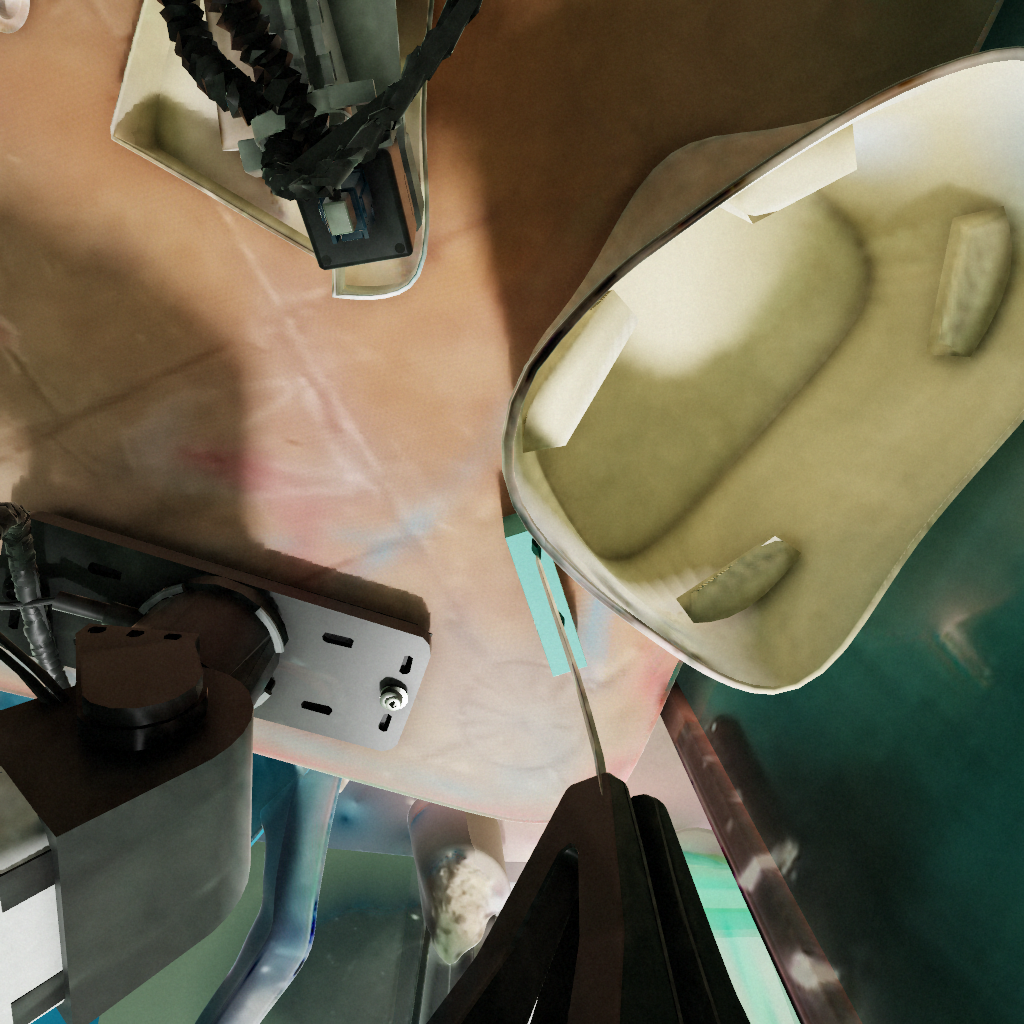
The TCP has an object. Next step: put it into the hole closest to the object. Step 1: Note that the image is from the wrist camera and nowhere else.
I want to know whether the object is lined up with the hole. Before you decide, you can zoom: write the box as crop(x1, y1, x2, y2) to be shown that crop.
crop(470, 500, 580, 610)
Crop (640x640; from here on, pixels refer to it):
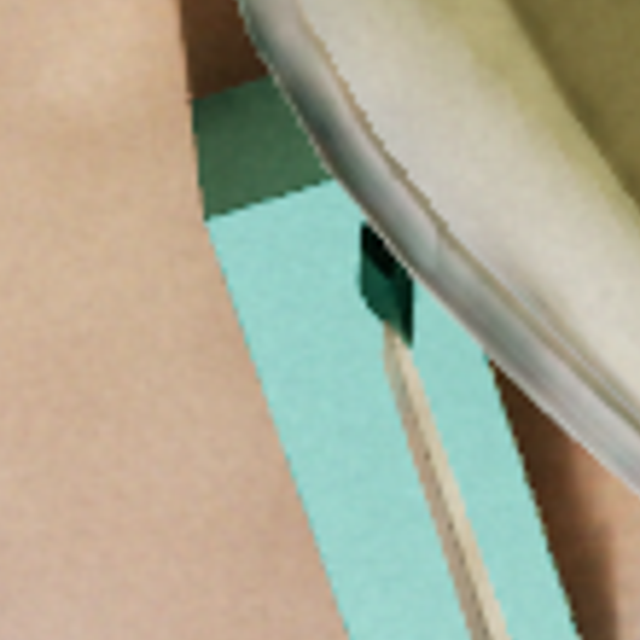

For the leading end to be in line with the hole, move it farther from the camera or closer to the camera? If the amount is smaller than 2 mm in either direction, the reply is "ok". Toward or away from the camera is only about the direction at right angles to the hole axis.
farther

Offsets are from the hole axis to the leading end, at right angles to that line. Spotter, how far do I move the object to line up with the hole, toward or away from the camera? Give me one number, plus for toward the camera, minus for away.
-4.9 mm
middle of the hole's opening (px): (386, 285)
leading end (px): (396, 355)
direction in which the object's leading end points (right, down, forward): [-0.06, -0.26, 0.96]
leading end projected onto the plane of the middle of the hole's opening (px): (364, 229)
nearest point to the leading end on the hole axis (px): (420, 416)
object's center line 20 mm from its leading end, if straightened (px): (423, 467)
